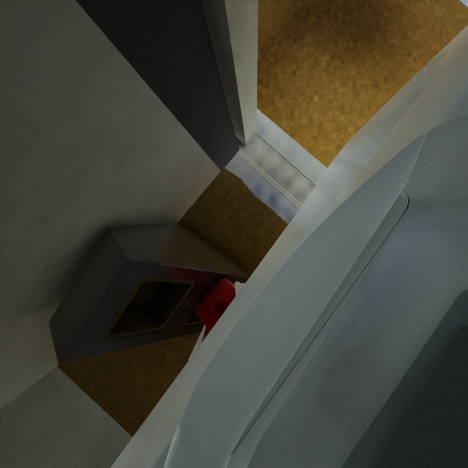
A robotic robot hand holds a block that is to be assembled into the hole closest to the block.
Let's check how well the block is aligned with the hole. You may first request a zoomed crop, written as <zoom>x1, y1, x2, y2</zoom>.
<zoom>140, 230, 260, 350</zoom>
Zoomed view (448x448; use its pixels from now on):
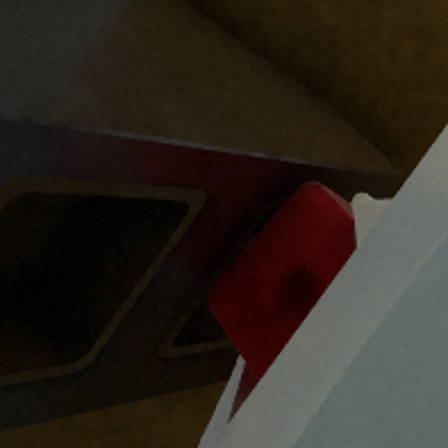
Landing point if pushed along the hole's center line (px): (279, 239)
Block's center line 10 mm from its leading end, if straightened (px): (321, 287)
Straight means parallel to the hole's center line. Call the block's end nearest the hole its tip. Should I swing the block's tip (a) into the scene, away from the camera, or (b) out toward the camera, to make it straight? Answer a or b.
b
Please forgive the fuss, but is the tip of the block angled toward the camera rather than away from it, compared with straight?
No
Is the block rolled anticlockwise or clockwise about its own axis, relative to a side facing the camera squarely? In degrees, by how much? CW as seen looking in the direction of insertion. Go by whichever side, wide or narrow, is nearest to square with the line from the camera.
Anticlockwise, 12.8°
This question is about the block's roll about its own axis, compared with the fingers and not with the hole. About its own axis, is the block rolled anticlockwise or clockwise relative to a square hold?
Clockwise
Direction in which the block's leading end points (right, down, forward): [-0.59, -0.46, 0.67]
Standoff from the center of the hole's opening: 5 mm
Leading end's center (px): (293, 254)
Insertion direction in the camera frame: [-0.64, -0.54, 0.54]
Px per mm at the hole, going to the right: 4.5
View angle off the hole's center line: 66.0°
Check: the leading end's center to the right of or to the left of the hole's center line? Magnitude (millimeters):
Right, 6 mm
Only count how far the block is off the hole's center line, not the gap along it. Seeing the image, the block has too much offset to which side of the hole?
The right
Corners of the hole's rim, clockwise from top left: (270, 206), (362, 212), (273, 332), (167, 348)
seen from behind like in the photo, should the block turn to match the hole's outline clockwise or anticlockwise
anticlockwise
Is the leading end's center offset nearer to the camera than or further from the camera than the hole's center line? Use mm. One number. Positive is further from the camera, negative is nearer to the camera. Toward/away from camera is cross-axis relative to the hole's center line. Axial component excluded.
-12
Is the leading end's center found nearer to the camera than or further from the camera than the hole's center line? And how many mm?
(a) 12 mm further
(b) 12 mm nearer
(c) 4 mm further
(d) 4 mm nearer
b
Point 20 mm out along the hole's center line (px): (325, 340)
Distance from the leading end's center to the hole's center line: 13 mm
